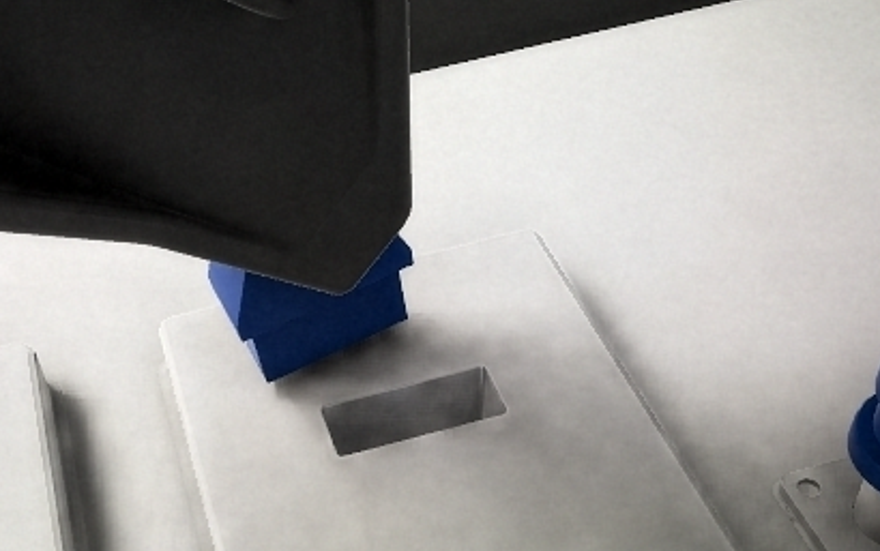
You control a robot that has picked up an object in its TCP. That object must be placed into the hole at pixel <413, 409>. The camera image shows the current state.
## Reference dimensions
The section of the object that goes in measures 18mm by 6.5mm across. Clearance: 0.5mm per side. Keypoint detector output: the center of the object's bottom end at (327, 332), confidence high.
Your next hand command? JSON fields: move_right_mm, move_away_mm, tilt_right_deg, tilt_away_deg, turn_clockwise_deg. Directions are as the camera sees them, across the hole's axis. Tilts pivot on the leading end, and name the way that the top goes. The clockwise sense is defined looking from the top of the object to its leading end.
{"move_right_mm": 9.2, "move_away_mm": -10.5, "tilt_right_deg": 6, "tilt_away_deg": 3, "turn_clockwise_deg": 8}
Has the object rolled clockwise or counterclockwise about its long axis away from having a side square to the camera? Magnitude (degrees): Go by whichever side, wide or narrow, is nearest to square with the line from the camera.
13 degrees counterclockwise
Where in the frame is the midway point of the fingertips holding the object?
(353, 215)
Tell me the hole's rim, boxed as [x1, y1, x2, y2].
[320, 364, 508, 456]
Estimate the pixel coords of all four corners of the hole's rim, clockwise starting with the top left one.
(320, 407), (484, 364), (508, 412), (338, 456)
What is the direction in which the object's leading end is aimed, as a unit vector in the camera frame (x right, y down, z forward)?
[0.20, 0.63, 0.75]
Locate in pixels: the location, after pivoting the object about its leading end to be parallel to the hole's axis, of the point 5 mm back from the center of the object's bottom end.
(324, 301)
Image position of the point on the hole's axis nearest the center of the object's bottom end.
(412, 394)
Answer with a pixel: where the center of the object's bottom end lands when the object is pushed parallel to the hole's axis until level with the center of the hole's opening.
(328, 347)
